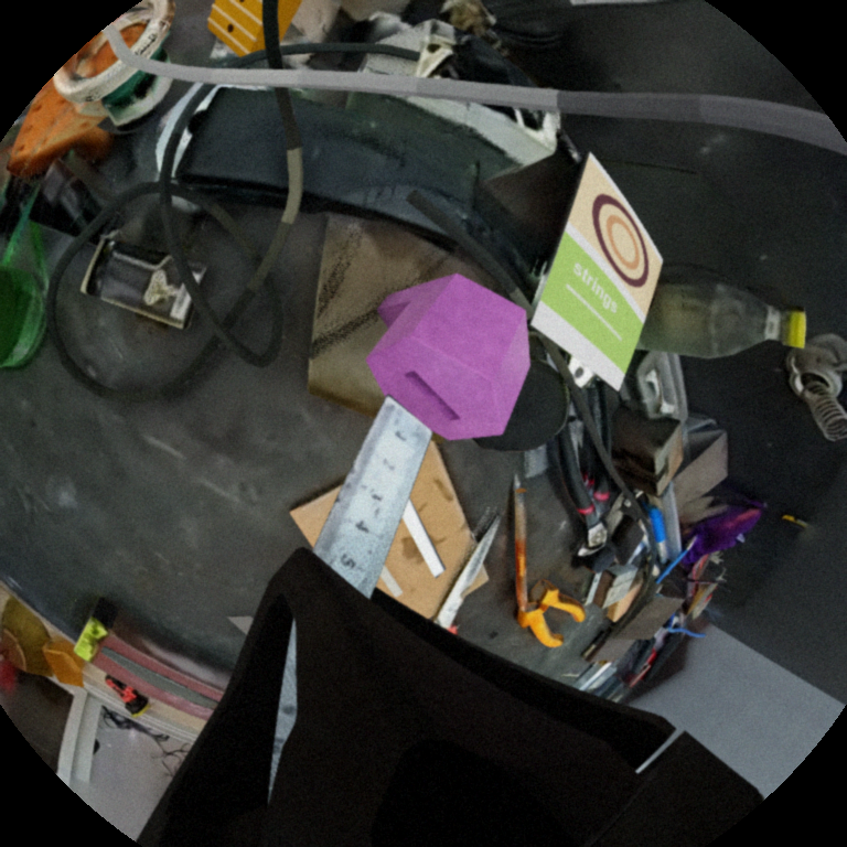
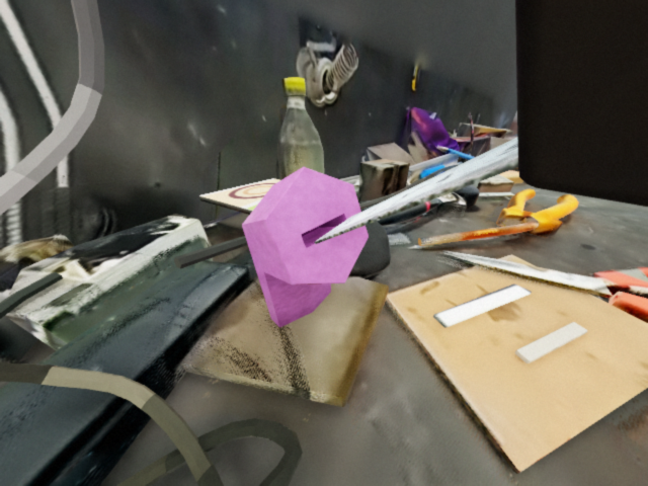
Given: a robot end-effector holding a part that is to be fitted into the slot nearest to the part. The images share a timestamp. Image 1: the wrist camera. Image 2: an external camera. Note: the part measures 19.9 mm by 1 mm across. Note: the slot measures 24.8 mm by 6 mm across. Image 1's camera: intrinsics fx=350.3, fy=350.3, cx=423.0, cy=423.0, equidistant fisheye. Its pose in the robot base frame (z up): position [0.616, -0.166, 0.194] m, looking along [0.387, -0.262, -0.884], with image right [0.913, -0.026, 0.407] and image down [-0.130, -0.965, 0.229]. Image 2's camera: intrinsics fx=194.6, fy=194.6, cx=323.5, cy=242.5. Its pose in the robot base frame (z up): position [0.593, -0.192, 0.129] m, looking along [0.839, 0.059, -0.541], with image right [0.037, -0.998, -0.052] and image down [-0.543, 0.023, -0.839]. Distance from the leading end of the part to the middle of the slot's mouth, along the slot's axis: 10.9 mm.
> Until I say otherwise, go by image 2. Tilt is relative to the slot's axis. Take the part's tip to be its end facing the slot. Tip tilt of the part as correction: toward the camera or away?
As correction, the tip should be tilted 3.8° toward the camera.
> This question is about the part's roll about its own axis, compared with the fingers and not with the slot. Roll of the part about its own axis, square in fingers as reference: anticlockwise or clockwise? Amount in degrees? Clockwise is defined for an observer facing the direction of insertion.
anticlockwise, 6.5 degrees
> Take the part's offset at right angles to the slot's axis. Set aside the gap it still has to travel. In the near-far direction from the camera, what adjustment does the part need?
Move it farther from the camera.
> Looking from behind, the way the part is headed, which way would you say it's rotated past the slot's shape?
Counterclockwise.
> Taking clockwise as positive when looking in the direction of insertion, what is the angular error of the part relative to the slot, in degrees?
-5.6°
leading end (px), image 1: (411, 412)
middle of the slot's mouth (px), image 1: (433, 397)
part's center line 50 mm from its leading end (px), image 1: (348, 559)
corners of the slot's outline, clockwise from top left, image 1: (403, 374), (413, 370), (461, 418), (450, 420)
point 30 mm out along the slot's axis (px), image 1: (390, 470)
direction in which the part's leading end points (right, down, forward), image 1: [0.29, -0.74, 0.60]
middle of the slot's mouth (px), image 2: (326, 229)
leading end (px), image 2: (333, 230)
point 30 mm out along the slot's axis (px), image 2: (384, 226)
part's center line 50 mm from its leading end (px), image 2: (509, 152)
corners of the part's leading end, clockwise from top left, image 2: (314, 241), (348, 217), (350, 219), (315, 244)
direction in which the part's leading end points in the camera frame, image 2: [-0.50, 0.18, 0.85]
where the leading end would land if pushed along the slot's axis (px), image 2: (317, 230)
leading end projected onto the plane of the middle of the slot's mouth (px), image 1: (426, 387)
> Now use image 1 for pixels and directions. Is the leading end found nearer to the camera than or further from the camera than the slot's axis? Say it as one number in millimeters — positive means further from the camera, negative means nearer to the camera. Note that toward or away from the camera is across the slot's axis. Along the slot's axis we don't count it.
-3
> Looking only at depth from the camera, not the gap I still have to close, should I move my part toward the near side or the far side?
Toward the far side.
